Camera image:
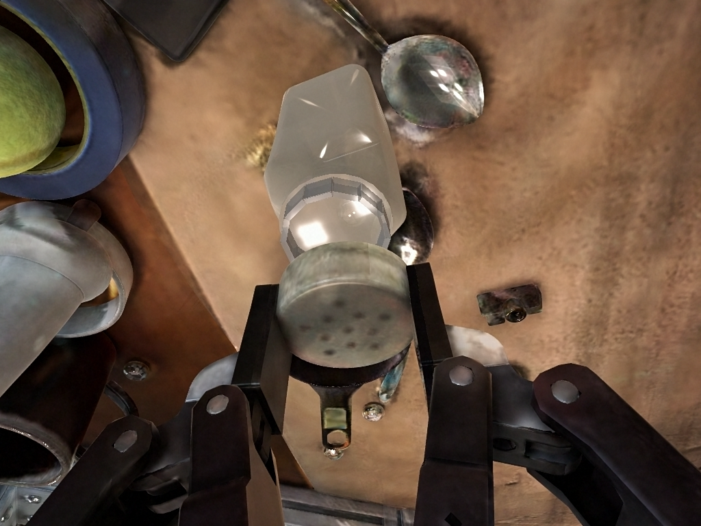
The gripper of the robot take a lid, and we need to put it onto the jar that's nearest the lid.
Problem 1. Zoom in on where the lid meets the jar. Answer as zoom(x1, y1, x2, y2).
zoom(230, 180, 450, 400)
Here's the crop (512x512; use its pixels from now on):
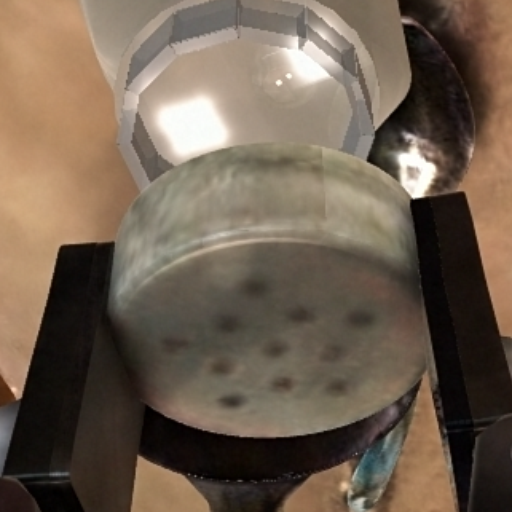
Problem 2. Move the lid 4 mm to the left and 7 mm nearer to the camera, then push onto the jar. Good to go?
Not yet. Swing the lid's rear end 6.8 deg nearer to the camera, pivoting on its leading end. Then make that move, and push it straight on.
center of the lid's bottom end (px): (272,251)
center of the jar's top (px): (245,139)
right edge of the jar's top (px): (373,141)
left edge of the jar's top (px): (116,137)
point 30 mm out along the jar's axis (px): (240,291)
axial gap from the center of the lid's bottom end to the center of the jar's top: 15 mm
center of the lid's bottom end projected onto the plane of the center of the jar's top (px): (272,181)
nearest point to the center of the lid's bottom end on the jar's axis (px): (243,207)
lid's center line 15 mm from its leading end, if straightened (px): (272,334)
